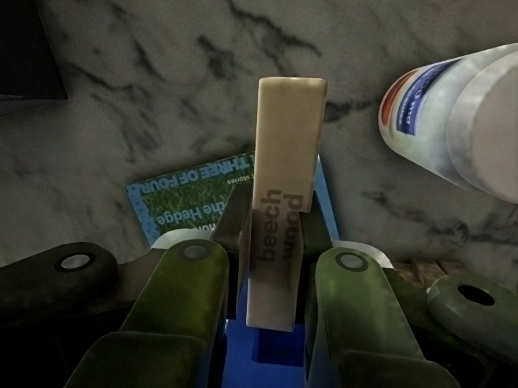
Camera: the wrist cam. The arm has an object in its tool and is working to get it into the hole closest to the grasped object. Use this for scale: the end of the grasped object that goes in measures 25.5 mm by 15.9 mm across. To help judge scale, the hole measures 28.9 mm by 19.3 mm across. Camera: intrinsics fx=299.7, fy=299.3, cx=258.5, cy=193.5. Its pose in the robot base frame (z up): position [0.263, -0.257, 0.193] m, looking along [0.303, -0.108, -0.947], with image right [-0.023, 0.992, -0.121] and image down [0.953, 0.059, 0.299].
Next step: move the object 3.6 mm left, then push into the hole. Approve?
No. That move goes the wrong way. Tilt the object's tail end 5° away from the camera, pivoting on its leading end. Move the object 3.6 mm right. Then push it straight in.
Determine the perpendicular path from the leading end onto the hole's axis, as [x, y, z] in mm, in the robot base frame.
[0.0, 3.6, -0.3]
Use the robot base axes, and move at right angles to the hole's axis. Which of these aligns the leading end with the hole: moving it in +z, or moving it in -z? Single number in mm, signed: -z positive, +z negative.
0.3
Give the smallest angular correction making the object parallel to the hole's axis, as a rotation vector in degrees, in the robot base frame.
[0, -5, 1]
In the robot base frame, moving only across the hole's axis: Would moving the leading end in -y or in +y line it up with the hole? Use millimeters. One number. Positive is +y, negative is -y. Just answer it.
3.6
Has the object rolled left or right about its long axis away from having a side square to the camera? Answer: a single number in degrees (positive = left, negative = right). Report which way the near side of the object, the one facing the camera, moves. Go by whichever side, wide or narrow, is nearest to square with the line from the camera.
3
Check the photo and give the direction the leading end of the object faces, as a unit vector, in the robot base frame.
[1.00, -0.02, -0.08]
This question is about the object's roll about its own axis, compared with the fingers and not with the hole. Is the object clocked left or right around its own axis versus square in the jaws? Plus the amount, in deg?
left, 5°
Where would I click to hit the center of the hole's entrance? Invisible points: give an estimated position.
[282, 331]
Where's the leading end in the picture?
[273, 302]
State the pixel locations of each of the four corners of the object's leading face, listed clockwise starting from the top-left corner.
[257, 277], [296, 282], [293, 334], [245, 327]
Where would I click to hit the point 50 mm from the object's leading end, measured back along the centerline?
[281, 167]
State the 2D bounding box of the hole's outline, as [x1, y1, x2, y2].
[250, 303, 310, 368]
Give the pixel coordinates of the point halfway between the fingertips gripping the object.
[272, 214]
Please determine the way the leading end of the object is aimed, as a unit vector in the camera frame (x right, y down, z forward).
[-0.03, 0.92, 0.38]
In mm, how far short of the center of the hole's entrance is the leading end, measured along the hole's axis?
12.4 mm
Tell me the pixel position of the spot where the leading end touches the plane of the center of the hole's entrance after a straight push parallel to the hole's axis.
[272, 331]
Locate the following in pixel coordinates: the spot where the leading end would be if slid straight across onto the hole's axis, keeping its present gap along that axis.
[283, 303]
